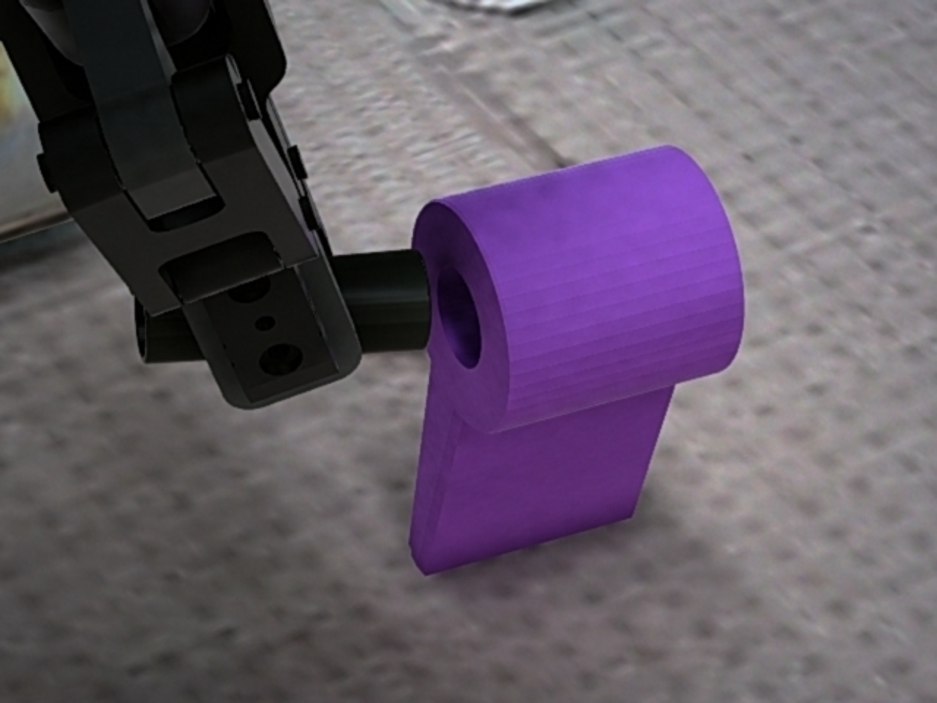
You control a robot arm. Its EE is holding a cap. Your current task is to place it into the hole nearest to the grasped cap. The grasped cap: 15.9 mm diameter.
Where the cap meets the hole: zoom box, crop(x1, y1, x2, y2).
crop(40, 0, 570, 530)
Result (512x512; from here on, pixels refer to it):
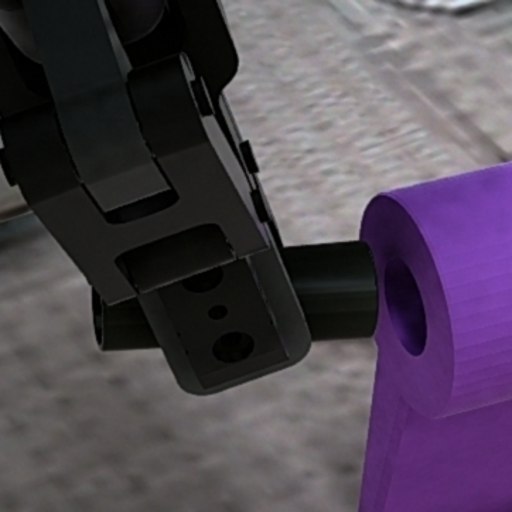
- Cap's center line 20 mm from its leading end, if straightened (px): (252, 318)
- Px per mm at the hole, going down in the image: 6.2
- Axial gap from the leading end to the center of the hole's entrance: 6 mm
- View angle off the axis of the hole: 69.6°
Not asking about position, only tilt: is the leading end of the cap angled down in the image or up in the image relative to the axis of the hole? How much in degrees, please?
9.5° down
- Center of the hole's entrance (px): (405, 306)
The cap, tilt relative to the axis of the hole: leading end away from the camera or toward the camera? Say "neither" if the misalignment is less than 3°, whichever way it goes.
Toward
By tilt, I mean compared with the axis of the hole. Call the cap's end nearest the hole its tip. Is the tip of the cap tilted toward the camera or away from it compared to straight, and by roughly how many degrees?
Toward the camera, 7.1°
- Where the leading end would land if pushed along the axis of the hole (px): (399, 281)
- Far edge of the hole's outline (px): (387, 310)
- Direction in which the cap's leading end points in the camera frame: [0.97, -0.08, 0.23]
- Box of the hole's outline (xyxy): [383, 256, 426, 356]
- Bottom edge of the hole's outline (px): (417, 356)
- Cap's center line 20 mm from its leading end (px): (245, 298)
